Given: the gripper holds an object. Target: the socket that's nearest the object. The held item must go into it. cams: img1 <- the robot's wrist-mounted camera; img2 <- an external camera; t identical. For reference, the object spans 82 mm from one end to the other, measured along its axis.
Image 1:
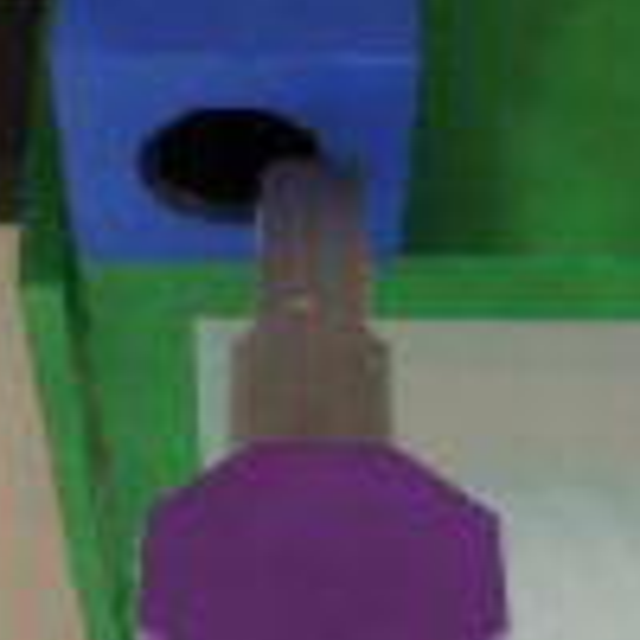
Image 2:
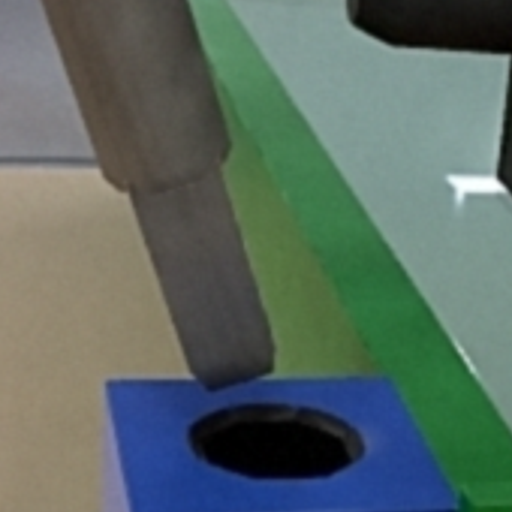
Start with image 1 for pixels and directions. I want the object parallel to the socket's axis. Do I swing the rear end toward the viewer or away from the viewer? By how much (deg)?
19° away
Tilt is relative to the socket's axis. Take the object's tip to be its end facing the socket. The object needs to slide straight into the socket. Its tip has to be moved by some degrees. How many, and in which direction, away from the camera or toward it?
19 degrees, toward the camera.
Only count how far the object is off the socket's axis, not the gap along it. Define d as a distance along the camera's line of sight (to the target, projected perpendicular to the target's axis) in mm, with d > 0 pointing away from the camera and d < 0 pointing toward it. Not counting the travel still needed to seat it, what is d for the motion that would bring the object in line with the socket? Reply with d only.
2.9
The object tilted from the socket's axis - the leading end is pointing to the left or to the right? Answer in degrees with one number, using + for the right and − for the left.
1
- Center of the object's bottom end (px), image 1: (312, 189)
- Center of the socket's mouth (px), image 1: (235, 167)
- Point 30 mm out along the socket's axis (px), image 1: (226, 498)
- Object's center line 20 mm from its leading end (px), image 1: (311, 352)
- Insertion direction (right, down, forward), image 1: [-0.02, -0.87, 0.48]
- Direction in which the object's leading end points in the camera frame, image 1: [-0.03, -0.67, 0.74]
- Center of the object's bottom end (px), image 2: (237, 370)
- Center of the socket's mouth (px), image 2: (277, 440)
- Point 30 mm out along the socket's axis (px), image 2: (298, 121)
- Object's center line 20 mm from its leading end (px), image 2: (172, 173)
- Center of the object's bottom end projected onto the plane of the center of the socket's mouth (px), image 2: (235, 411)
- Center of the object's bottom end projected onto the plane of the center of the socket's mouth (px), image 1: (312, 147)
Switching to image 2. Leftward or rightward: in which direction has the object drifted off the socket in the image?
Leftward
